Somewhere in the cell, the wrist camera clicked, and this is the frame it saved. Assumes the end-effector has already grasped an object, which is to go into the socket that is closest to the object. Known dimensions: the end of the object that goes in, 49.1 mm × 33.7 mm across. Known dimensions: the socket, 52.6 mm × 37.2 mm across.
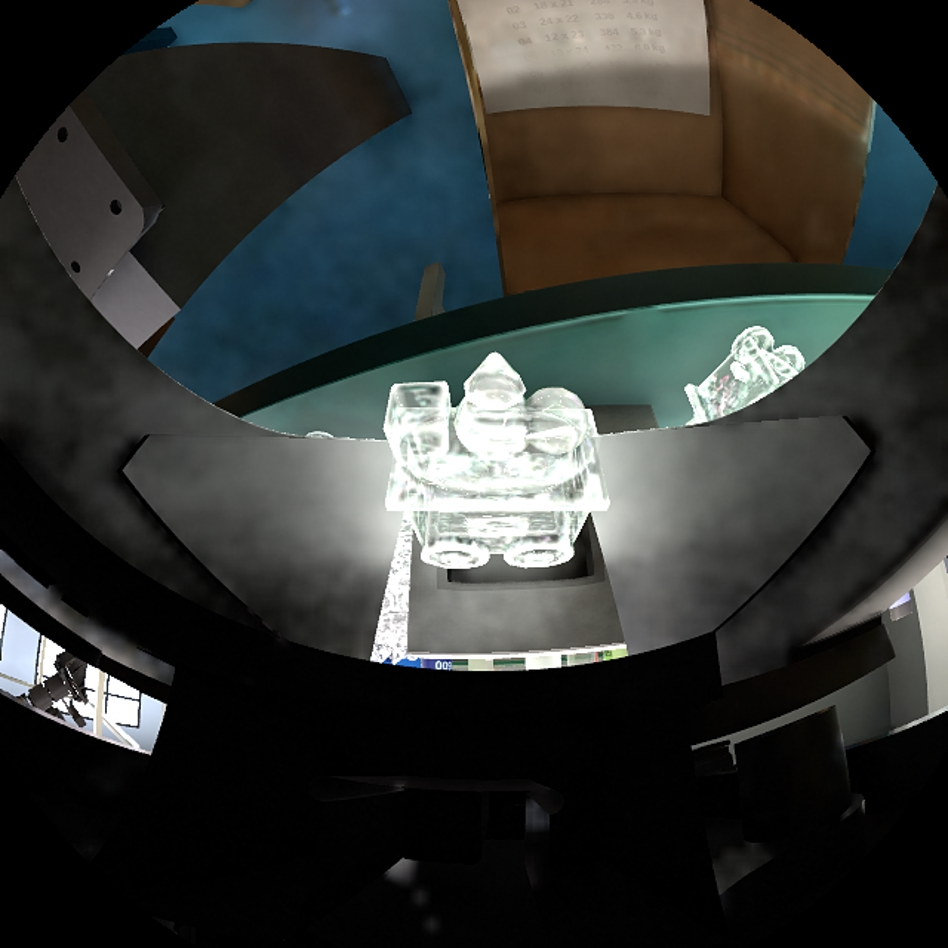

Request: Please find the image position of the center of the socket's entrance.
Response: [519, 533]

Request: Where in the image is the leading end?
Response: [496, 525]

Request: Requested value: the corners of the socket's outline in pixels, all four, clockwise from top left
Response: [449, 491], [582, 485], [595, 577], [446, 584]

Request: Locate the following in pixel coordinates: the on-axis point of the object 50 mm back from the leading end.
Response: [491, 441]

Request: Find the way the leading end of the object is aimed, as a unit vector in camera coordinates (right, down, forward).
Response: [0.08, 0.53, 0.85]

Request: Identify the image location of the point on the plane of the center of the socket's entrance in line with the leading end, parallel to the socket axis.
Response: [497, 530]

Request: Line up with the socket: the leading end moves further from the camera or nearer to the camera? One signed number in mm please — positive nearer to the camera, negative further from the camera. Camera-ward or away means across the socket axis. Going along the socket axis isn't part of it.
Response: +1.2

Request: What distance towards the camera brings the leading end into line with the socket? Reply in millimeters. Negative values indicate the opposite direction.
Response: +1.2

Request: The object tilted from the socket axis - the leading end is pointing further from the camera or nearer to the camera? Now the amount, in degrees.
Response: nearer, 1 degree

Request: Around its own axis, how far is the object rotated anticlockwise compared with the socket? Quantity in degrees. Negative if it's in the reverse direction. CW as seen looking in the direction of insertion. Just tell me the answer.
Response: -1

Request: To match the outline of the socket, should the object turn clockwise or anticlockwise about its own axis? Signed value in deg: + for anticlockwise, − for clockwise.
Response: +1

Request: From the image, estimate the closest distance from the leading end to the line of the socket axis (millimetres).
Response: 8.2 mm
